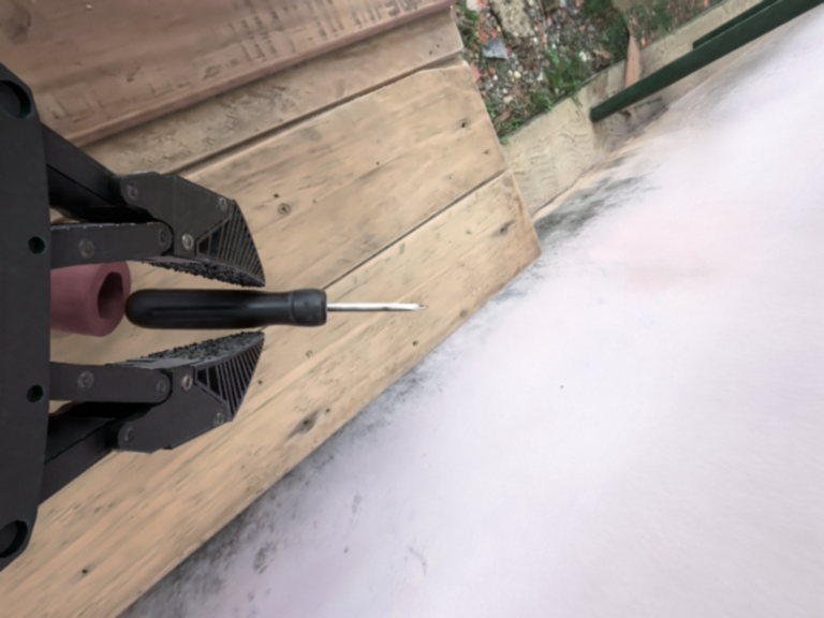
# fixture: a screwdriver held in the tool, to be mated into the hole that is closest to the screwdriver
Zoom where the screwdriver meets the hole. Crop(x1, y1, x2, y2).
crop(60, 160, 300, 400)
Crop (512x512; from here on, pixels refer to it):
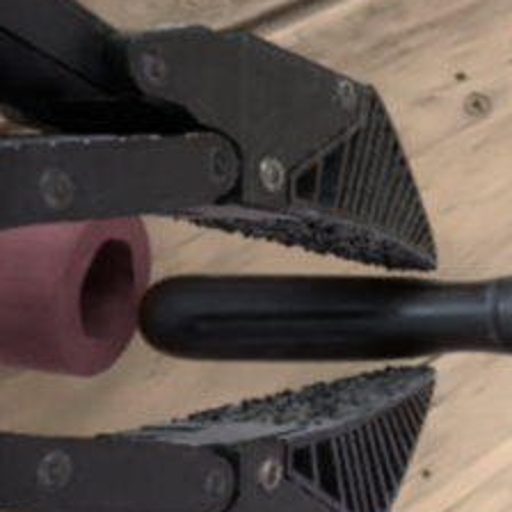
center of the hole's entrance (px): [108, 290]
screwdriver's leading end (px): [141, 316]
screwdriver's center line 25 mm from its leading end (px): [267, 316]
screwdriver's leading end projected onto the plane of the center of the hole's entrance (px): [126, 313]
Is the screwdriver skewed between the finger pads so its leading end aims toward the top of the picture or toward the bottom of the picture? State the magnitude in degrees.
0.8° down
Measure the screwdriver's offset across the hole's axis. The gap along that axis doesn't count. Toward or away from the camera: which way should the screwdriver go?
Toward the camera
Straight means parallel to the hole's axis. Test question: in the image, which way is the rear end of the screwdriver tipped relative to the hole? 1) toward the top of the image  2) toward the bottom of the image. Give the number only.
1
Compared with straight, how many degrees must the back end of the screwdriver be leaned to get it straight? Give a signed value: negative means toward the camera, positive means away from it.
+2.5°
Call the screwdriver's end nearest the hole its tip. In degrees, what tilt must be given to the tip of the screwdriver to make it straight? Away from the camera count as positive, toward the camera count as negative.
-2.5°
